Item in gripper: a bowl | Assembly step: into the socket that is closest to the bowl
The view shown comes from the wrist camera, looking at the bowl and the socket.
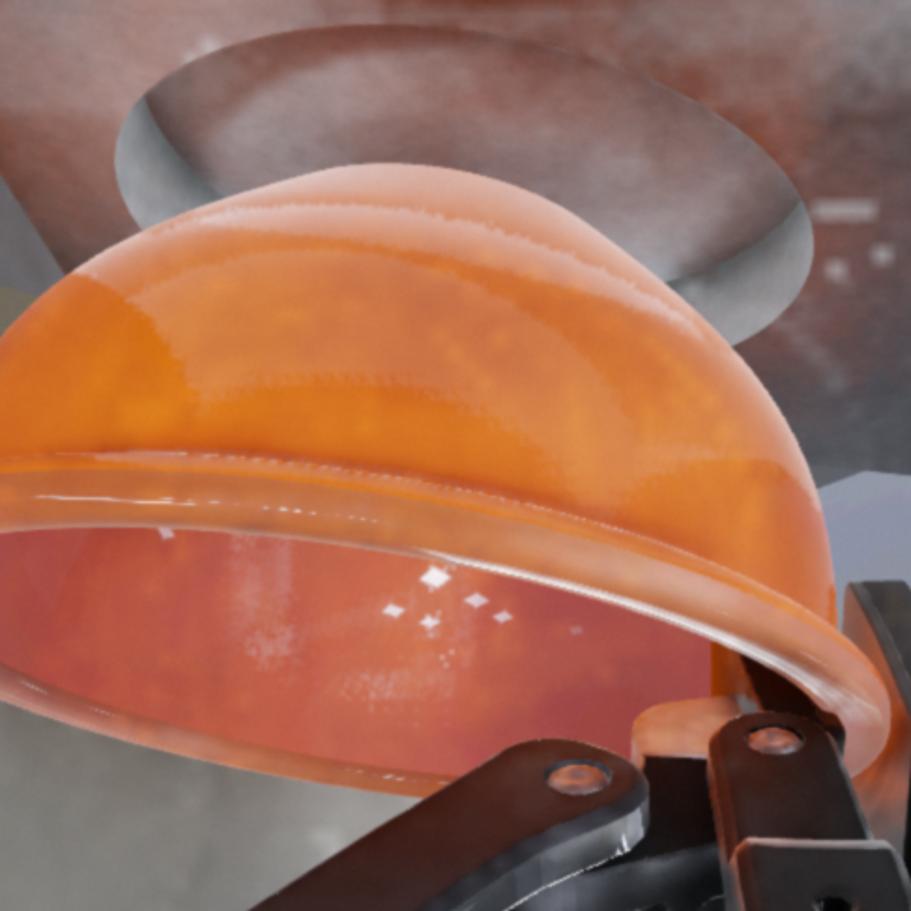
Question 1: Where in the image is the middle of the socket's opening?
(463,241)
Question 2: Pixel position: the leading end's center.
(438,279)
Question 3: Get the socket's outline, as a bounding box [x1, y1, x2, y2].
[115, 25, 813, 380]
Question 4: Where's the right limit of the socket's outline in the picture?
(797,294)
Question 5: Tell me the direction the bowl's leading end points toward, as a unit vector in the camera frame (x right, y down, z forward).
[0.13, -0.93, 0.35]
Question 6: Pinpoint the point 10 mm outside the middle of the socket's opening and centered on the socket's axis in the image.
(452,319)
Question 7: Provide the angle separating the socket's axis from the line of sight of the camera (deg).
62
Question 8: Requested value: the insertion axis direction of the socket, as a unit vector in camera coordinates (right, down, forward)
[0.12, -0.95, 0.28]
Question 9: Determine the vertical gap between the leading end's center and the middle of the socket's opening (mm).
1.9
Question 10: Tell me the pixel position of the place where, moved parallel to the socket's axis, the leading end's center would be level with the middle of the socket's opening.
(440,265)
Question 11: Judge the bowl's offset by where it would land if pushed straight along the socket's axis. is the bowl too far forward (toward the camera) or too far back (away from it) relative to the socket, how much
too far back, 6.8 mm
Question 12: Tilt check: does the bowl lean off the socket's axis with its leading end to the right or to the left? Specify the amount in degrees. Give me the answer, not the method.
1° right
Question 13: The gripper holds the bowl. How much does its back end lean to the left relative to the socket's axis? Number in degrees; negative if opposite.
1
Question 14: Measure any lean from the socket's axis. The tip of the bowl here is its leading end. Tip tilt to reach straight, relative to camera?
4° toward the camera.
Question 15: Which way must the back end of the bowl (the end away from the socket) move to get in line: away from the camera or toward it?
Away from the camera
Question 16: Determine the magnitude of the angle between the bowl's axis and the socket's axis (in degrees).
4
